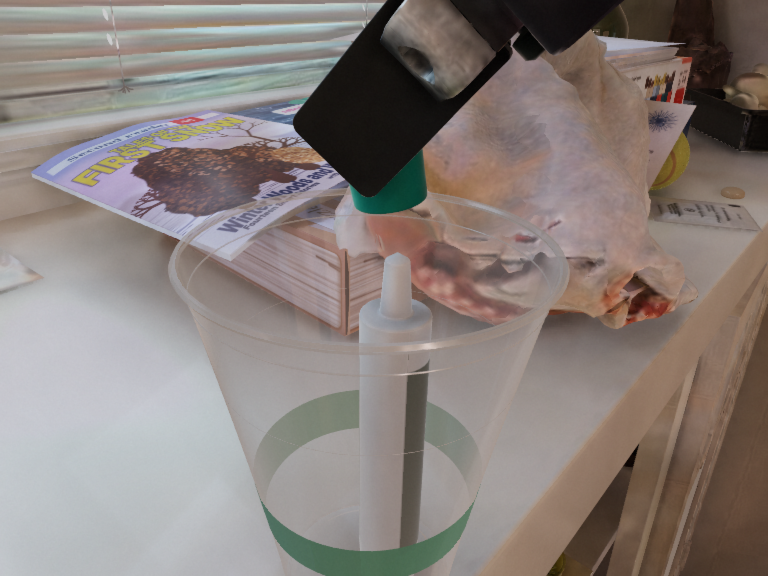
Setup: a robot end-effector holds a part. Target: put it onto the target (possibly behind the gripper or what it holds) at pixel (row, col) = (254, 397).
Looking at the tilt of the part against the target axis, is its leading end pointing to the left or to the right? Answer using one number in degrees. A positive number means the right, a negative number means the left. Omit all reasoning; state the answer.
11.1
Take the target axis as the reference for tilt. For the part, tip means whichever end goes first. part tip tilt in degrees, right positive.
11.1
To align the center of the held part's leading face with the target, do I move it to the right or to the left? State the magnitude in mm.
1.9 mm right
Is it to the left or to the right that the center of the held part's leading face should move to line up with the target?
Right
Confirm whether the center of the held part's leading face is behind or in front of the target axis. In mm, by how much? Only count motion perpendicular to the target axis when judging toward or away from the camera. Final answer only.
0.1 mm in front
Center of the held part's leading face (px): (391, 201)
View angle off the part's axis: 72.9°
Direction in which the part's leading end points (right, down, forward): [0.17, 0.89, 0.42]
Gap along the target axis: 13.0 mm
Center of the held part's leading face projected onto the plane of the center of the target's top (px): (389, 254)
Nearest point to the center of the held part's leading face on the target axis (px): (399, 201)
